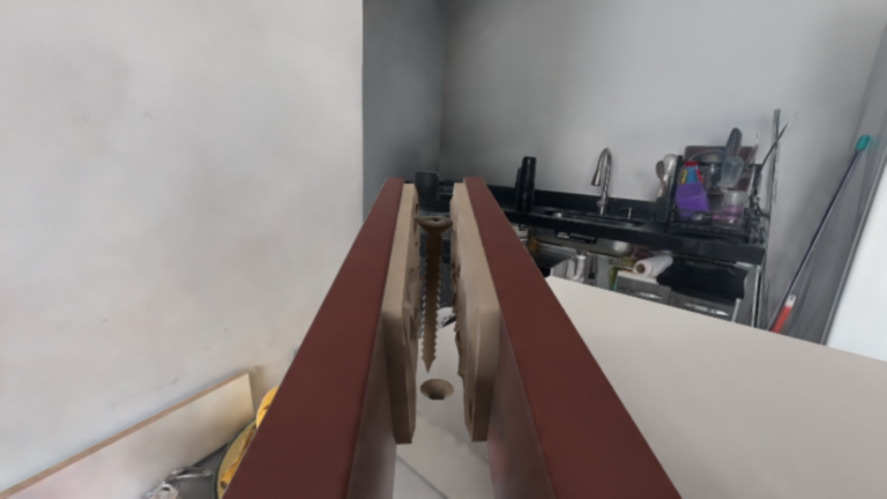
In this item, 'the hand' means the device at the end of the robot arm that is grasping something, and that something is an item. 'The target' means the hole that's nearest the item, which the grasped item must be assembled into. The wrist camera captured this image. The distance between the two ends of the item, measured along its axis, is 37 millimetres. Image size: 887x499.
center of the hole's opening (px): (437, 388)
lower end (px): (427, 373)
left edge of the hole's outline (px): (422, 388)
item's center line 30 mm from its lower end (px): (433, 251)
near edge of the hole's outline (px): (436, 398)
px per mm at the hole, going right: 4.4
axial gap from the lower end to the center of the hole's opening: 2.6 mm
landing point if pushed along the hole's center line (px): (427, 383)

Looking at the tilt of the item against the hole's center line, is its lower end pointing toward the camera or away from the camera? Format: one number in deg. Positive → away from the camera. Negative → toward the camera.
6

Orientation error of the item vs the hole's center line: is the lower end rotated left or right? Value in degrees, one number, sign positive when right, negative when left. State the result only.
0

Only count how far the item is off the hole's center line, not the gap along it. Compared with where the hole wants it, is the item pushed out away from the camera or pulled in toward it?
Pushed out
